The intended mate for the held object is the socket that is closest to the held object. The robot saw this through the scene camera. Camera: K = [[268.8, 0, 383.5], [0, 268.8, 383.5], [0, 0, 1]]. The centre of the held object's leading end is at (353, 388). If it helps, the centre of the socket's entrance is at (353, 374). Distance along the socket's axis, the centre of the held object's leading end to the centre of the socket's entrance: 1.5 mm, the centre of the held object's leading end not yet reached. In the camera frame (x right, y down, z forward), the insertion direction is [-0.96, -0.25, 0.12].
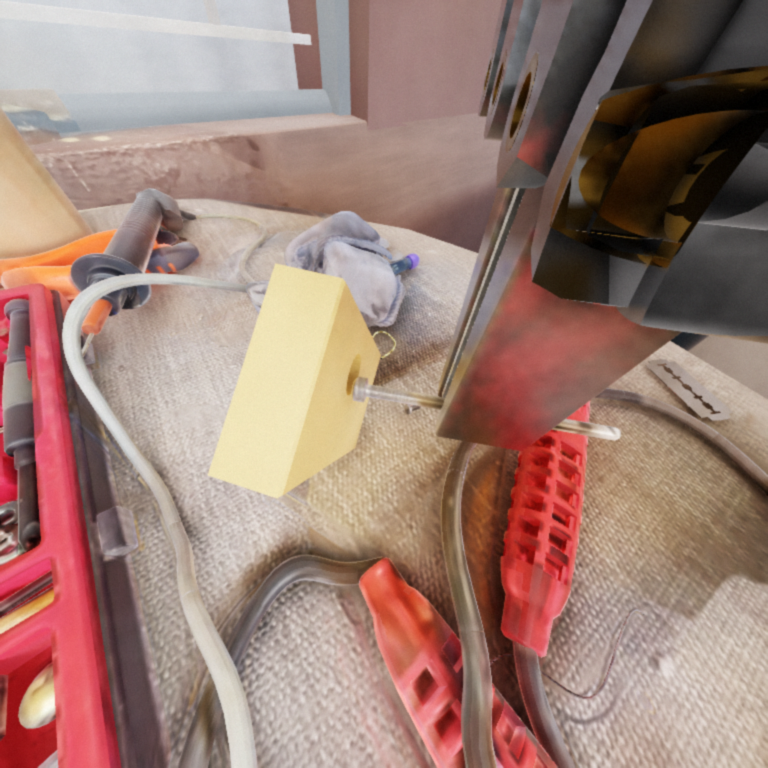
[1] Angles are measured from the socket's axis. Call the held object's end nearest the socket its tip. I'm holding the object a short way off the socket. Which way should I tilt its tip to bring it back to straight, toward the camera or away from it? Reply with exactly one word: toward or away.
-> away
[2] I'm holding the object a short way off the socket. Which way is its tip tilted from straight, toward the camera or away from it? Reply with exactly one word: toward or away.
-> toward
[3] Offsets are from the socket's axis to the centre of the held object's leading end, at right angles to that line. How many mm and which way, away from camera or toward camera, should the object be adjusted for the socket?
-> 2.8 mm away from the camera.
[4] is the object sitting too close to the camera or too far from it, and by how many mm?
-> too close to the camera, 2.8 mm
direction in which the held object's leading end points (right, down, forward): [-0.98, -0.17, 0.06]
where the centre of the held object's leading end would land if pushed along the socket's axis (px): (348, 386)
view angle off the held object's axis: 80°
